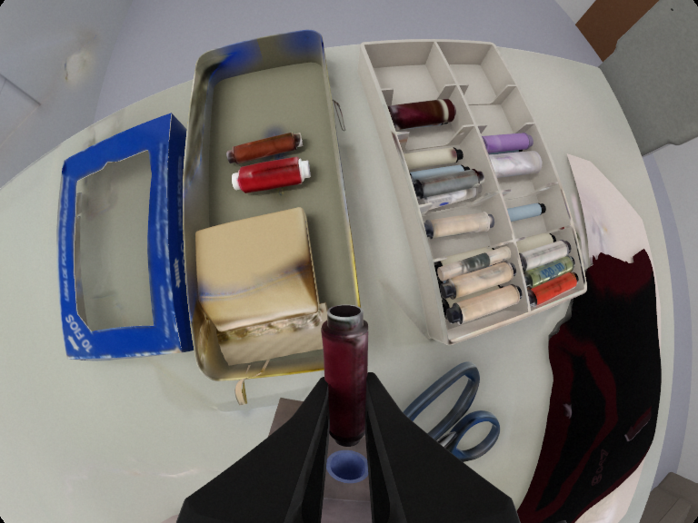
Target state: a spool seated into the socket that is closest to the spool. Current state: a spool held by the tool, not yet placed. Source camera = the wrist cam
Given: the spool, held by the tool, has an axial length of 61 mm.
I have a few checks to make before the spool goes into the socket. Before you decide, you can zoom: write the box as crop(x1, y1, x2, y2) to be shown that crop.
crop(260, 280, 490, 510)
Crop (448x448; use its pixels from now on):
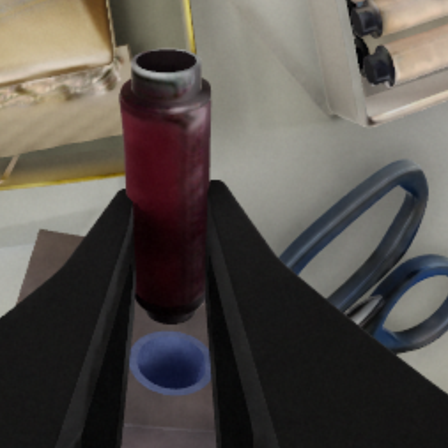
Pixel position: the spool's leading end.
[171, 306]
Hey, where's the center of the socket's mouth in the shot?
[172, 362]
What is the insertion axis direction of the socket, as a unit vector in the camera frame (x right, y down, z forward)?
[-0.15, 0.96, 0.24]
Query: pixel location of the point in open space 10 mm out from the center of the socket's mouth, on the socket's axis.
[178, 338]
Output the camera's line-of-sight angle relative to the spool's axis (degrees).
43°
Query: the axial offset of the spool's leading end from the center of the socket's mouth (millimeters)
23.8 mm
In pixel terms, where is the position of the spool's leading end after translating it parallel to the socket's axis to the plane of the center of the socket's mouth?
[157, 366]
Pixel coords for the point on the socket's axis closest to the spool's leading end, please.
[187, 302]
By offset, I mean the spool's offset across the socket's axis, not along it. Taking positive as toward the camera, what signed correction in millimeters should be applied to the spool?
-2.4 mm
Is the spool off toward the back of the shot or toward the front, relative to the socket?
Toward the front
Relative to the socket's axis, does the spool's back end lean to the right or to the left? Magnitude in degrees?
left, 9°
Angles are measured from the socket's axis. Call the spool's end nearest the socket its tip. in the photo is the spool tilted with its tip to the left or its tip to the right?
right
